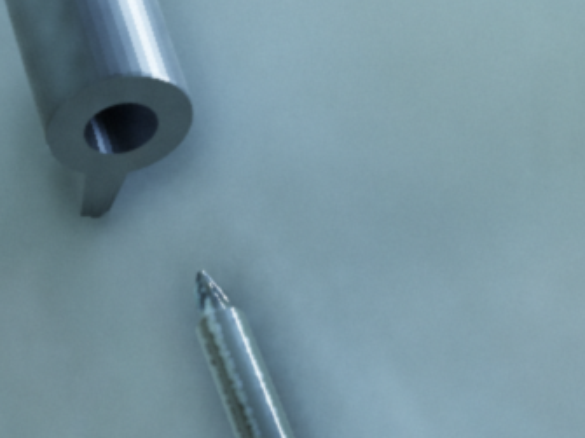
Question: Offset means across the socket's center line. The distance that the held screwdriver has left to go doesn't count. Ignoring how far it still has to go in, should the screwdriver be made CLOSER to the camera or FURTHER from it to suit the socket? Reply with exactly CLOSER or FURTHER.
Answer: CLOSER
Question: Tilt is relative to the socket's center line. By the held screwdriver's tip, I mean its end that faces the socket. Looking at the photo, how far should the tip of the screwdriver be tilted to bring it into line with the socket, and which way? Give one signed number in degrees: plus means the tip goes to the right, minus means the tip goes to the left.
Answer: 3°
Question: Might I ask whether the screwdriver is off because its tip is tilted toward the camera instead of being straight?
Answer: No
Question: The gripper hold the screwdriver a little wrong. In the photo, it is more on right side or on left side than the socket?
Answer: Right side
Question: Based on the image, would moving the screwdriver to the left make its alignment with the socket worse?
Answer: No
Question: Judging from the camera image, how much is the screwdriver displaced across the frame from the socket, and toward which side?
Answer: 5.8 mm toward the right
